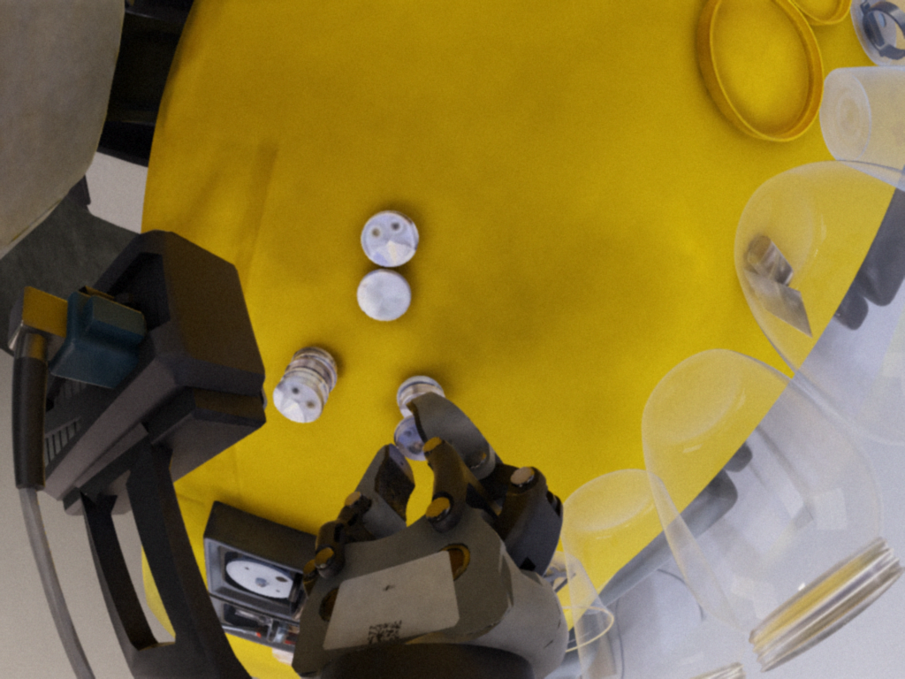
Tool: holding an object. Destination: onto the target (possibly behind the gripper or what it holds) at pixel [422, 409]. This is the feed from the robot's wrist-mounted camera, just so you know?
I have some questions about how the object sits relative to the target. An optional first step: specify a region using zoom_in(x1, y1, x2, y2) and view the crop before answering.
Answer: zoom_in(370, 360, 470, 460)
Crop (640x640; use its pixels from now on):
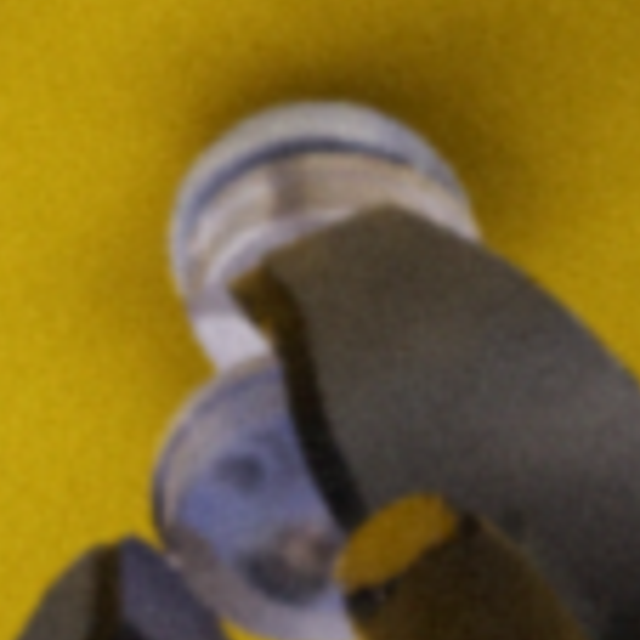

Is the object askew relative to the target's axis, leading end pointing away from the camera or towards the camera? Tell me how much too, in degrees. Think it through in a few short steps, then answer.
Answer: If it were straight, the object would be seen about 42° from end-on
It's seen about 37° from end-on
Its back end leans 42 - 37 = 5° towards the camera, so its leading end points away from the camera
Answer: away, 5 degrees

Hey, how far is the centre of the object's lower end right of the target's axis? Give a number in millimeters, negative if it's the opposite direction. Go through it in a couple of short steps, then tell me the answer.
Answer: Leading end at (322, 479), target at (335, 321)
Gap along the axis ≈ 21.3 mm
Pushed straight on, it lands at (330, 305)
Its miss has a component of 6.3 px left
Scale that way ≈ 12.11 px/mm
Offset = 6.3 / 12.11 = 0.5 mm
Answer: -0.5

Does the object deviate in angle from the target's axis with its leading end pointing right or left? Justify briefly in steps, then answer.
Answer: Leading end at (322, 479)
10 mm back along its center line: (326, 560)
If it were straight, that would be at (318, 570)
The difference has a component of 8.4 px right
At about 13.7 px/mm, that's 8.4 / 13.7 = 0.6 mm
Its back end leans asin(0.6 / 10) = 3° that way, so its leading end points left
Answer: left

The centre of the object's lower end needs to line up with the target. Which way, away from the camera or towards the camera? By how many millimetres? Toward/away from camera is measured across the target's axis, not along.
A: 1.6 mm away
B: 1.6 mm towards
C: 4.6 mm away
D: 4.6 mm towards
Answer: A

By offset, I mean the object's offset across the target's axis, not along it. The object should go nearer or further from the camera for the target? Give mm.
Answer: Further, 1.6 mm.

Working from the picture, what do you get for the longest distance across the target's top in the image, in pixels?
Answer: 280 px

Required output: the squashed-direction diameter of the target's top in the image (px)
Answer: 216 px

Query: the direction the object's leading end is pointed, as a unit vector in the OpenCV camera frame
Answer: [-0.10, -0.41, 0.91]
